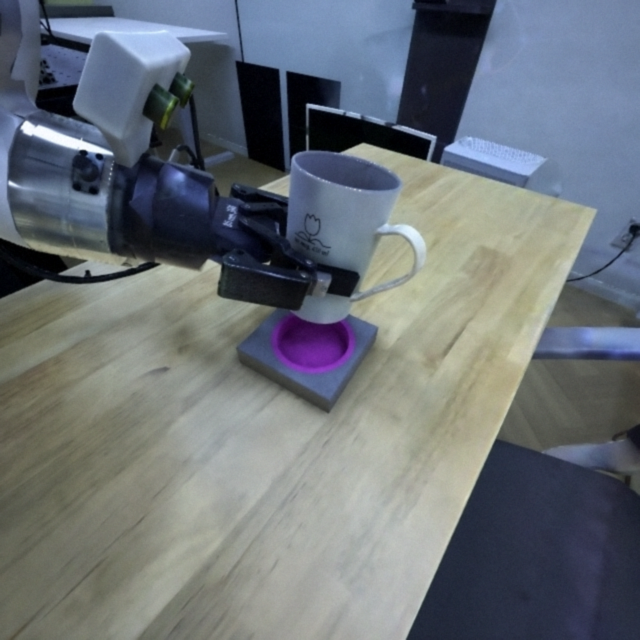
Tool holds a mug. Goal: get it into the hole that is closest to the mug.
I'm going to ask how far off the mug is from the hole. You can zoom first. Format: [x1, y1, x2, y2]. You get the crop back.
[200, 120, 530, 450]
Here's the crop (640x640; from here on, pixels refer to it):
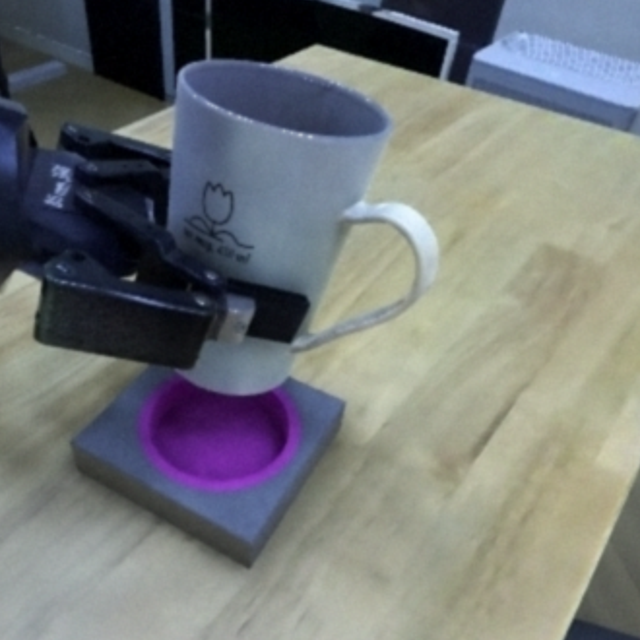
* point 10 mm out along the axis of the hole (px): (219, 409)
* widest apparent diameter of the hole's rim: 140 px
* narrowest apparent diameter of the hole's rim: 108 px
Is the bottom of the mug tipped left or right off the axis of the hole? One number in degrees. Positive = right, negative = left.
-9
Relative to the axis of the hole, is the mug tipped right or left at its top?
right
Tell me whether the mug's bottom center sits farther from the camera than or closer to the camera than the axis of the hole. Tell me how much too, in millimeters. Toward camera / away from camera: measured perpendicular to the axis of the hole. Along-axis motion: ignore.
28 mm farther
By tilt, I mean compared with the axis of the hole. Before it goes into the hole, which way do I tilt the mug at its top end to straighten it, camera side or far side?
Camera side
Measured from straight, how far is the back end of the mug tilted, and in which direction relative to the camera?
5°, away from the camera
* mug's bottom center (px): (227, 352)
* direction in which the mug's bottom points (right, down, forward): [-0.19, 0.74, 0.65]
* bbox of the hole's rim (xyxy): [149, 372, 289, 480]
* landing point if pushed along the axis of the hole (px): (226, 382)
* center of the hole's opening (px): (219, 422)
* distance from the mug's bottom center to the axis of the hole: 29 mm
